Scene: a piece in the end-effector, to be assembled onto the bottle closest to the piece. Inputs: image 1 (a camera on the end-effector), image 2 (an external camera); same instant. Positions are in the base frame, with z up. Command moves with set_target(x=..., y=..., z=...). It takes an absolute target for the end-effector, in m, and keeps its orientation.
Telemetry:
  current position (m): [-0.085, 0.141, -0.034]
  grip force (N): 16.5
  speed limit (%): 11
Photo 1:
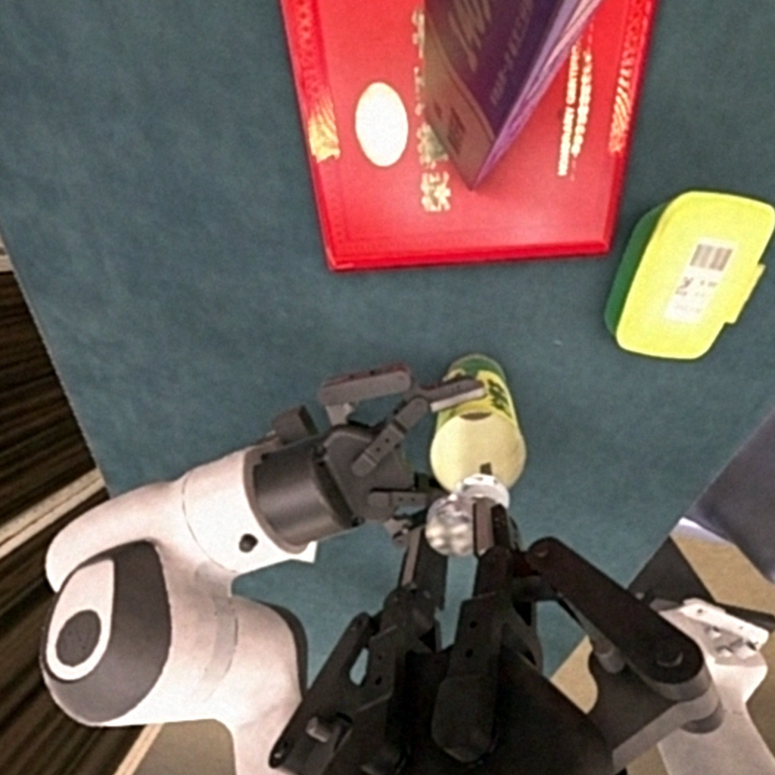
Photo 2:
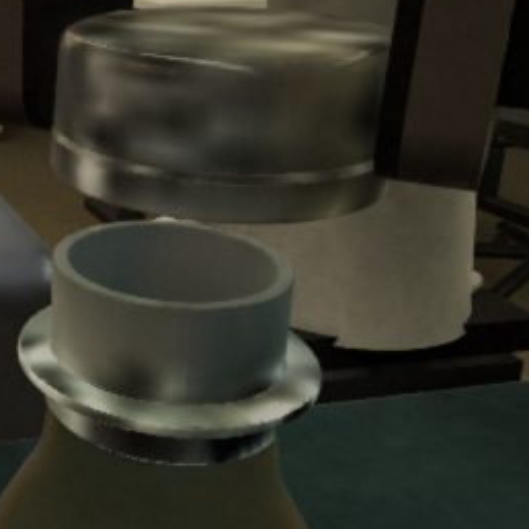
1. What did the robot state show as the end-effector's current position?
[-0.085, 0.141, -0.034]

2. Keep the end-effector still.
set_target(x=-0.085, y=0.141, z=-0.034)

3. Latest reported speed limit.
11%

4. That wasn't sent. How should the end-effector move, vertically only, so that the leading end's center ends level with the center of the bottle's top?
set_target(x=-0.085, y=0.141, z=-0.048)
